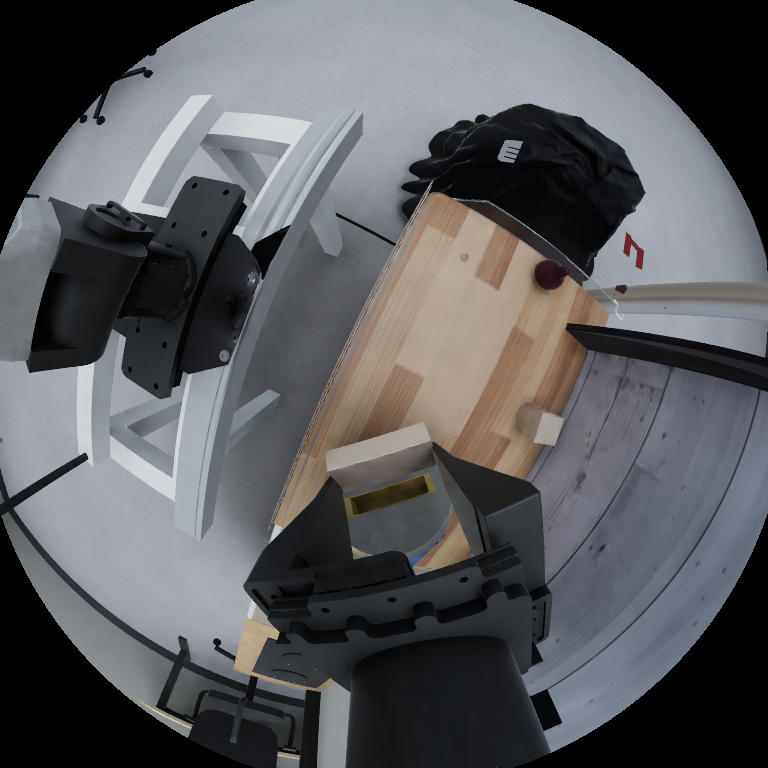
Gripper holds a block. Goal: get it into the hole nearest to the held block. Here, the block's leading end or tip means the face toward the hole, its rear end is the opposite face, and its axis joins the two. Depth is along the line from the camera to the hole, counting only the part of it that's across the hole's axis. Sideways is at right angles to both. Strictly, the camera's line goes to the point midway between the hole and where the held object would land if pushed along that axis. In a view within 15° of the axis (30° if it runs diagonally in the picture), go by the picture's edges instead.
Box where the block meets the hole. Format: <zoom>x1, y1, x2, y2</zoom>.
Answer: <zoom>310, 400, 480, 570</zoom>
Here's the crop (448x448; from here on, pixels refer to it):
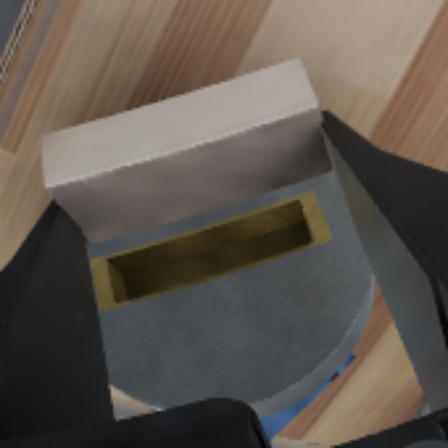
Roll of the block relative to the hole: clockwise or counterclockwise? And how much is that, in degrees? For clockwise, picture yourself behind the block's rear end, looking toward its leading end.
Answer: clockwise, 1 degree
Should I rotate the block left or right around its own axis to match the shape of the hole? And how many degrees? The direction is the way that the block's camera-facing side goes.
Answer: right, 1 degree
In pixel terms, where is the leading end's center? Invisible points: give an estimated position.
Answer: [204, 187]
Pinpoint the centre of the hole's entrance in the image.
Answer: [207, 252]
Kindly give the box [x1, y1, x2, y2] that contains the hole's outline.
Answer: [105, 198, 315, 304]
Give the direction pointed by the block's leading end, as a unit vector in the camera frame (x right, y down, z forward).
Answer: [0.23, 0.71, 0.67]
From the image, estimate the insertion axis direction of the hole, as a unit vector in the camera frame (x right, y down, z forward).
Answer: [0.22, 0.67, 0.71]
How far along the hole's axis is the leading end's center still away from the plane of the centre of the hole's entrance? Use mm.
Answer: 44 mm
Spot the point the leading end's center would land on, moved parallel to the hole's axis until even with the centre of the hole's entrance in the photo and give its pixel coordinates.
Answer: [237, 249]
